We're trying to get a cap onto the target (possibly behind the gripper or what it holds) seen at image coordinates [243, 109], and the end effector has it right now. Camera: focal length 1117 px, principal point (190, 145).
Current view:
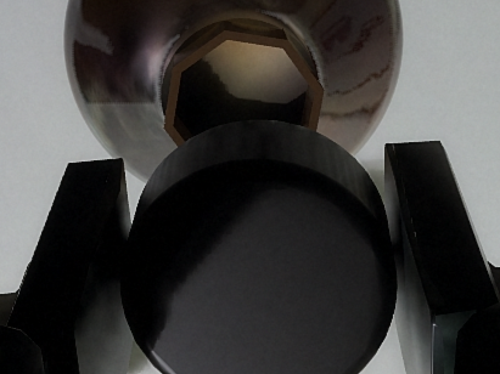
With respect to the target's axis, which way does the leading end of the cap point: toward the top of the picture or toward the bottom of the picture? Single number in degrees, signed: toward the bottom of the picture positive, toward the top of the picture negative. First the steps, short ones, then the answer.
Leading end at (259, 240)
10 mm back along its center line: (258, 275)
If it were straight, that would be at (264, 270)
The difference has a component of 4.5 px toward the bottom of the picture
At about 8.27 px/mm, that's 4.5 / 8.27 = 0.5 mm
Its rear end leans asin(0.5 / 10) = 3° that way, so its leading end points toward the top of the picture
Answer: -3
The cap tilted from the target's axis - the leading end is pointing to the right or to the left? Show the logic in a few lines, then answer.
Leading end at (259, 240)
10 mm back along its center line: (258, 275)
If it were straight, that would be at (264, 270)
The difference has a component of 5.7 px to the left
At about 8.86 px/mm, that's 5.7 / 8.86 = 0.6 mm
Its rear end leans asin(0.6 / 10) = 3° that way, so its leading end points to the right
Answer: right
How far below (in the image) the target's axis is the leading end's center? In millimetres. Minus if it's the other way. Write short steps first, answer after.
Leading end at (259, 240), target at (243, 109)
Gap along the axis ≈ 41.1 mm
Pushed straight on, it lands at (247, 150)
Its miss has a component of 40.5 px toward the bottom of the picture
Scale that way ≈ 6.19 px/mm
Offset = 40.5 / 6.19 = 6.5 mm
Answer: 6.5
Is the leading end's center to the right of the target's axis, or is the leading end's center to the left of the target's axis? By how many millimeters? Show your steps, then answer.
Leading end at (259, 240), target at (243, 109)
Gap along the axis ≈ 41.1 mm
Pushed straight on, it lands at (247, 150)
Its miss has a component of 4.2 px to the right
Scale that way ≈ 6.41 px/mm
Offset = 4.2 / 6.41 = 0.7 mm
Answer: 0.7 mm right
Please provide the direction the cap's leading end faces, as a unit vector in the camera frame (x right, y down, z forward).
[0.08, -0.31, 0.95]
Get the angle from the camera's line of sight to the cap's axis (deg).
23
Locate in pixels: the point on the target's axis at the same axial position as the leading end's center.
(255, 189)
